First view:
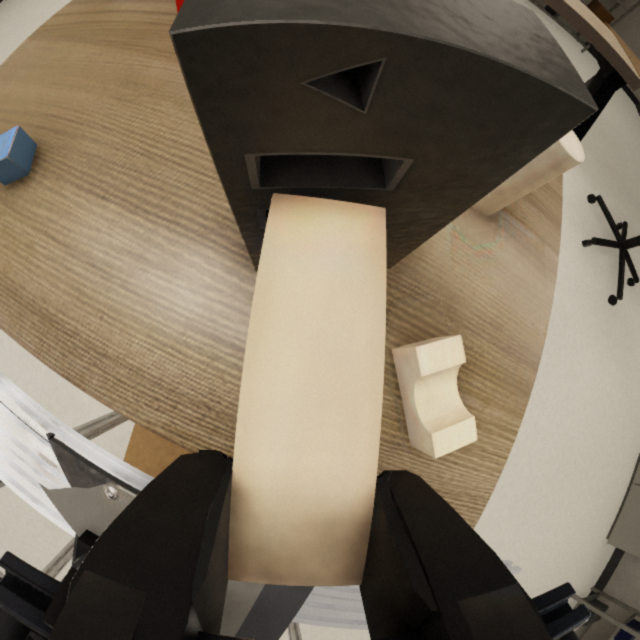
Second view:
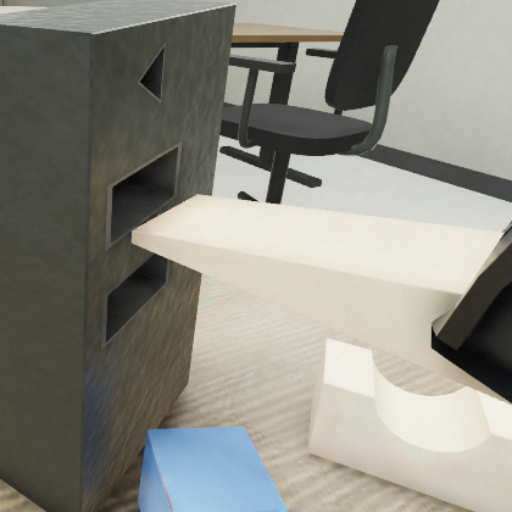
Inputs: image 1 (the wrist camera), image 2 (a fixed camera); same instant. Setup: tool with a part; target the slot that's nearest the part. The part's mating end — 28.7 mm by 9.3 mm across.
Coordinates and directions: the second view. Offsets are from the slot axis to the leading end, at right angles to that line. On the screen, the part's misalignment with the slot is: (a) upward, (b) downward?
(b) downward
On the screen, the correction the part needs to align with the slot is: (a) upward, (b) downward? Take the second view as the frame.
(a) upward
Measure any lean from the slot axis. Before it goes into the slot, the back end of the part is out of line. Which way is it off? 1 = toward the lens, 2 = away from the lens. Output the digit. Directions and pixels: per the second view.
1
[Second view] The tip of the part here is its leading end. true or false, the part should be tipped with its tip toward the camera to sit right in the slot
true
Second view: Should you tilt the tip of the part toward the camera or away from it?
toward
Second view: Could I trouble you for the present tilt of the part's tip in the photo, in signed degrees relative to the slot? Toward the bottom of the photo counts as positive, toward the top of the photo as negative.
+1.9°
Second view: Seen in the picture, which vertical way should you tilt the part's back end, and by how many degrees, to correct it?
Down, 1.9°
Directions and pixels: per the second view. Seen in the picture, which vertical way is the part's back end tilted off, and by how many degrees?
Up, 1.9°
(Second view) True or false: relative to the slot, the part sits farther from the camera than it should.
True
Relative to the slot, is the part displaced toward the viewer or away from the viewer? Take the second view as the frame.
Away from the viewer
